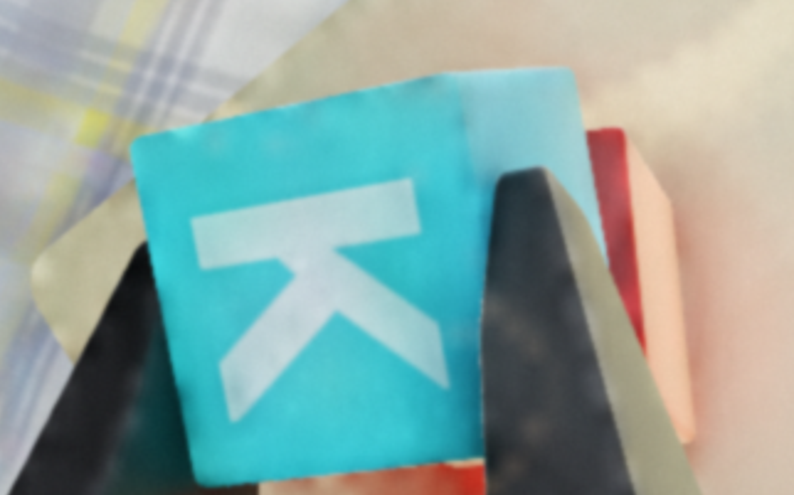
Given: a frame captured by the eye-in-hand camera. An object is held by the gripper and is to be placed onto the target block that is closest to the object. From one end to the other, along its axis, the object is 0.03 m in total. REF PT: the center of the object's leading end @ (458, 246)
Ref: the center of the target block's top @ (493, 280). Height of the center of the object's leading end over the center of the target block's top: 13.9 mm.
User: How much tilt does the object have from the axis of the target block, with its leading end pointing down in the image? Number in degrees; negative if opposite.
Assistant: -20
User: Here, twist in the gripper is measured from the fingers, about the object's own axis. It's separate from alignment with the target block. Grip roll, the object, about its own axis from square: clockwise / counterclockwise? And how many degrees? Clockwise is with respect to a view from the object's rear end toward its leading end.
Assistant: clockwise, 1°
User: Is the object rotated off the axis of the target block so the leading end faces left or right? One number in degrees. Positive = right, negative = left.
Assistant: 6
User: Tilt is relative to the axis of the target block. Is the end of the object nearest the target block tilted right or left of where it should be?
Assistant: right
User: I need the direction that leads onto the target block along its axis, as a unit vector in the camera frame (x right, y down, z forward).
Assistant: [0.31, 0.21, 0.93]
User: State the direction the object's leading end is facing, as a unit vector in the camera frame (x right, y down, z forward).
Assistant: [0.38, -0.14, 0.91]
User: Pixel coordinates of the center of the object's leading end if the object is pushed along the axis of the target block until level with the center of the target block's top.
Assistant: (496, 278)
